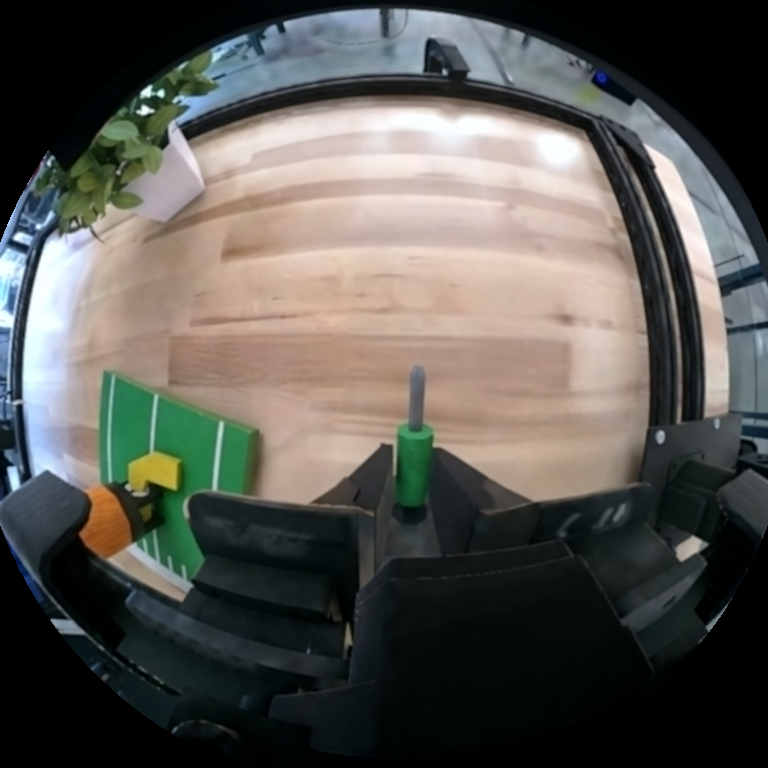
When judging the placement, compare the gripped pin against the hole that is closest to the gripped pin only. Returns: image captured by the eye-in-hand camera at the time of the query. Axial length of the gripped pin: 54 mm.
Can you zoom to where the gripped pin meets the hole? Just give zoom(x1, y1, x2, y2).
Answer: zoom(310, 380, 480, 550)
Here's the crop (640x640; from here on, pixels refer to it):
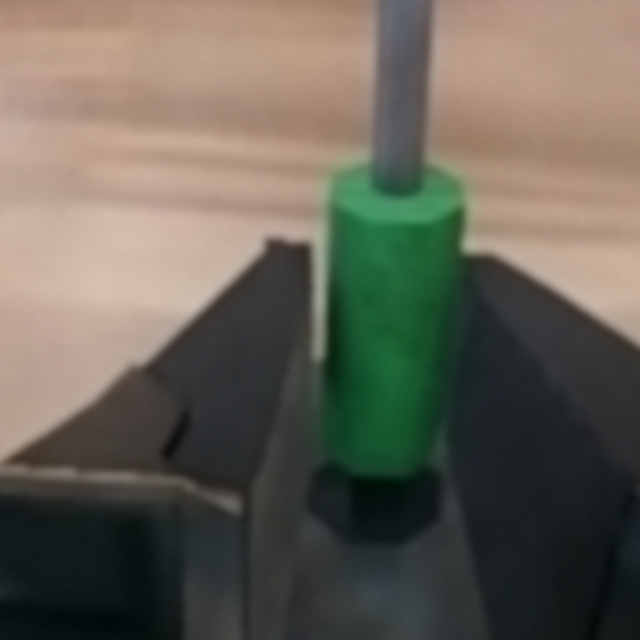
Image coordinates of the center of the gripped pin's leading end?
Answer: [380, 437]
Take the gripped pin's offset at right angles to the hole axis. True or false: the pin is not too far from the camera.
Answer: False
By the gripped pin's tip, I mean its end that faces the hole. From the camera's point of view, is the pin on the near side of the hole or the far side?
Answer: The far side.
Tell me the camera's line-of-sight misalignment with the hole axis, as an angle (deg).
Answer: 40°
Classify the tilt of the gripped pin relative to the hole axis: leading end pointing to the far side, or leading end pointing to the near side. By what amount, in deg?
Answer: Near side, 7°
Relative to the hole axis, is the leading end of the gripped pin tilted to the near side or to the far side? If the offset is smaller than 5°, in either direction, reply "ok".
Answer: Near side
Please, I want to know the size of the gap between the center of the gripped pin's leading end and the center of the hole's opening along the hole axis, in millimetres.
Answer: 6.4 mm
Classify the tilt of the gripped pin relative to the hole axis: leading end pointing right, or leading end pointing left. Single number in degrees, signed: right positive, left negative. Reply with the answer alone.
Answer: -1
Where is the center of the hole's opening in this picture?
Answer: [377, 494]
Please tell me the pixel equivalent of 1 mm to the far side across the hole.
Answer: 6.8
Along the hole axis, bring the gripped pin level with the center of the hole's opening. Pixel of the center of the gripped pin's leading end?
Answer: [378, 475]
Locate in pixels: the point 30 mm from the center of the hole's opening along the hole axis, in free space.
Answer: [388, 287]
